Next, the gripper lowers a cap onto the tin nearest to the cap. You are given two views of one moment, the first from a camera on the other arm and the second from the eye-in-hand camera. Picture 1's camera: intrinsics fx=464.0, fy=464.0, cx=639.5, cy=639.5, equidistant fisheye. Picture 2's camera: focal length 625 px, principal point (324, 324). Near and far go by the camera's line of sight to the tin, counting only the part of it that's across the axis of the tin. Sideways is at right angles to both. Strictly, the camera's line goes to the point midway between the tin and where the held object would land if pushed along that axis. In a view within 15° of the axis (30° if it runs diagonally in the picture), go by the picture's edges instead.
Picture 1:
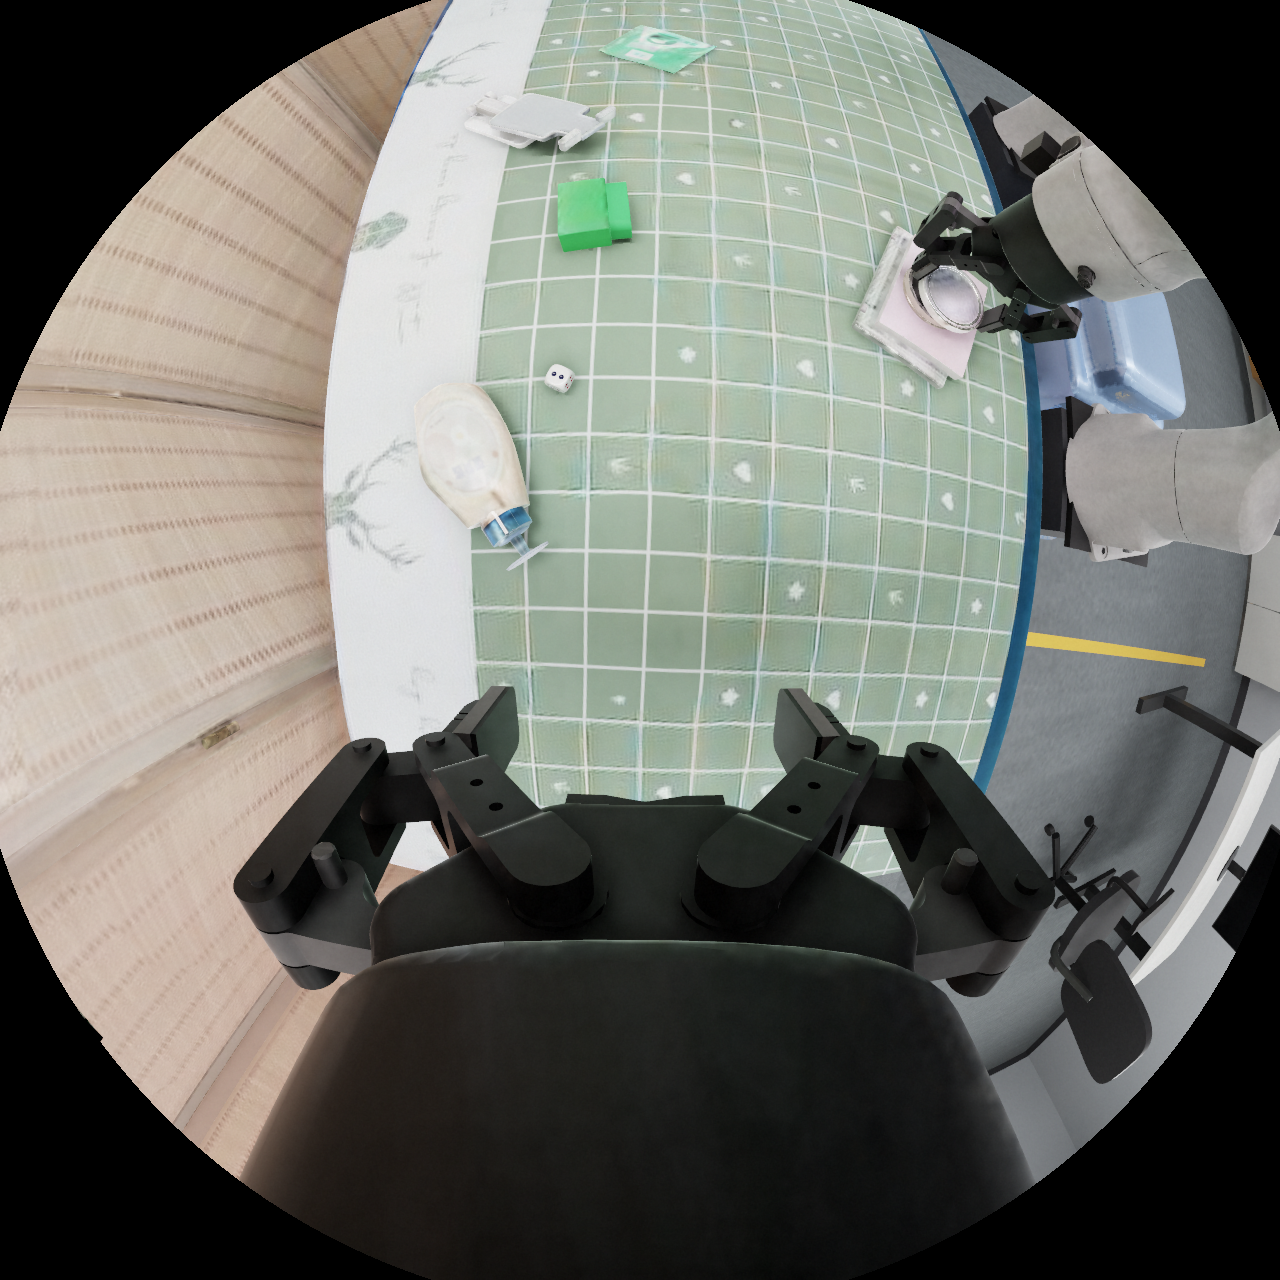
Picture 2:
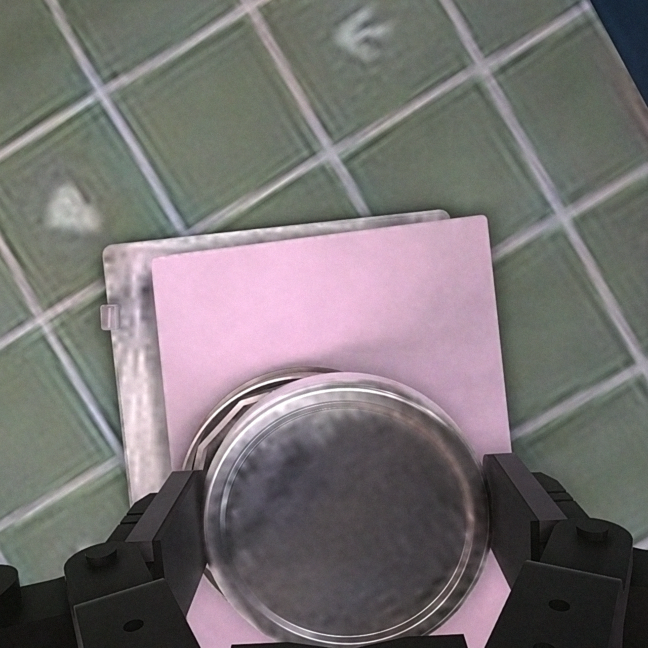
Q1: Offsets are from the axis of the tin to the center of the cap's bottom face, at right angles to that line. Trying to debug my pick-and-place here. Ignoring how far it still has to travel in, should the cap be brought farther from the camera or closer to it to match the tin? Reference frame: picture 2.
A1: Farther
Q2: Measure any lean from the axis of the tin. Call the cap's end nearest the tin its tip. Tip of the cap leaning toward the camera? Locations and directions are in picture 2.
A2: Yes
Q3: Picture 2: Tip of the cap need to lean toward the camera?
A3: No
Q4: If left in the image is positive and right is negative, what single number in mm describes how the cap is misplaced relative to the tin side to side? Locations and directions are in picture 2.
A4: -9.6 mm
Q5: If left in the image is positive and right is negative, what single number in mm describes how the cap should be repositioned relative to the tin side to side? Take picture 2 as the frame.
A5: +9.6 mm
